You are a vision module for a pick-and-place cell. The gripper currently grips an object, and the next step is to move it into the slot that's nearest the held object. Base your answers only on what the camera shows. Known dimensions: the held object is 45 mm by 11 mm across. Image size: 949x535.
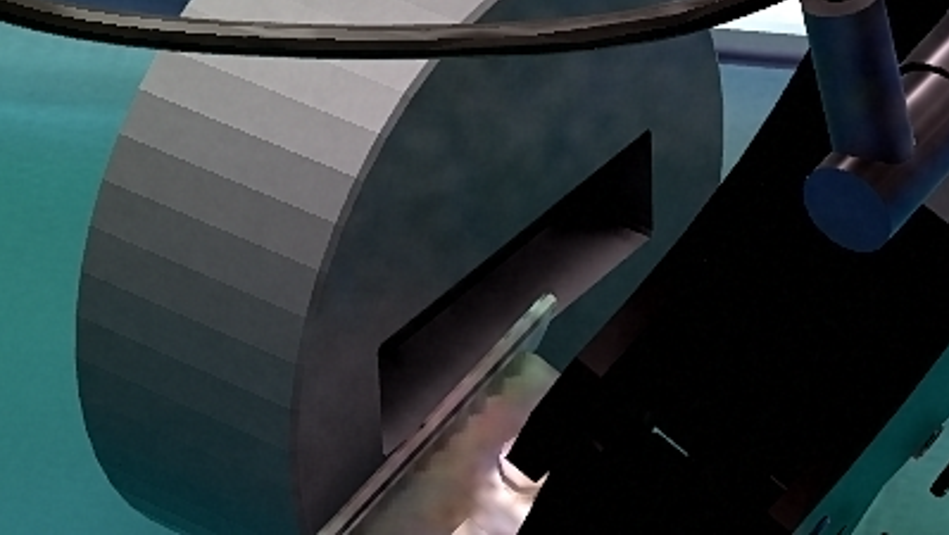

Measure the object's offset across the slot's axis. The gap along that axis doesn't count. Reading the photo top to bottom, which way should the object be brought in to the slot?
Toward the top
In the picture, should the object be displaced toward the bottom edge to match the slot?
No
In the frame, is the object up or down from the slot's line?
It's down from the line in the frame.
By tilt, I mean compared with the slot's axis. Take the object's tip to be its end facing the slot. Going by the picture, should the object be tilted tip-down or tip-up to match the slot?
tip-down
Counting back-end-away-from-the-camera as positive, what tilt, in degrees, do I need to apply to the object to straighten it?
-22 degrees
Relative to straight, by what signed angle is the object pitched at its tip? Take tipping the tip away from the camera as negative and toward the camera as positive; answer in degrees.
+22°
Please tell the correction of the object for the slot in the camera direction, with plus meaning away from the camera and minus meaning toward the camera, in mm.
+15.6 mm
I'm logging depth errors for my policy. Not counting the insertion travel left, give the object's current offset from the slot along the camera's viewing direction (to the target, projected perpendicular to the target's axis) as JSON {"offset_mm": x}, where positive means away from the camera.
{"offset_mm": -15.6}
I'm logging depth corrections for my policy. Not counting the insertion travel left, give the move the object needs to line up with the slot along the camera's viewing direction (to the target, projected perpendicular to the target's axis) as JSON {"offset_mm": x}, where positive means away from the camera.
{"offset_mm": 15.6}
